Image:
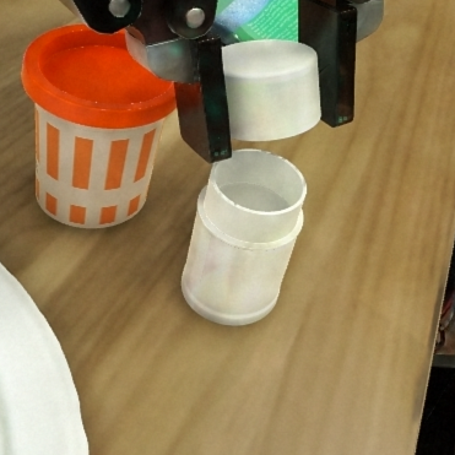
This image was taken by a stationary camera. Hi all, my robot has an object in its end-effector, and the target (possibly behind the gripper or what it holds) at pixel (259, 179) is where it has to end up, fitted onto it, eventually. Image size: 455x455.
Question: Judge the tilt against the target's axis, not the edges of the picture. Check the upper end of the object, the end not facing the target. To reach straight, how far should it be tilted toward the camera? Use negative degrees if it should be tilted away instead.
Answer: 11°
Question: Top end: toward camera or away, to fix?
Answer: toward
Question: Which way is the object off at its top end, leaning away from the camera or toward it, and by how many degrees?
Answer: Away from the camera, 11°
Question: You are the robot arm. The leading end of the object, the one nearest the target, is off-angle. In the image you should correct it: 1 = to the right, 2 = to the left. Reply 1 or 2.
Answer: 2
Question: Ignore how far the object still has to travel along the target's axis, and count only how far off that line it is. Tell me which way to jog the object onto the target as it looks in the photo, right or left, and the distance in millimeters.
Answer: Right, 2.7 millimeters
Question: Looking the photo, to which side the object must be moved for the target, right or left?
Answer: Right
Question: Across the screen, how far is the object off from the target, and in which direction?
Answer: 2.7 mm to the left
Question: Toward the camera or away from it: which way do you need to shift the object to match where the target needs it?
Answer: Toward
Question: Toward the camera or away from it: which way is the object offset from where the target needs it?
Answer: Away
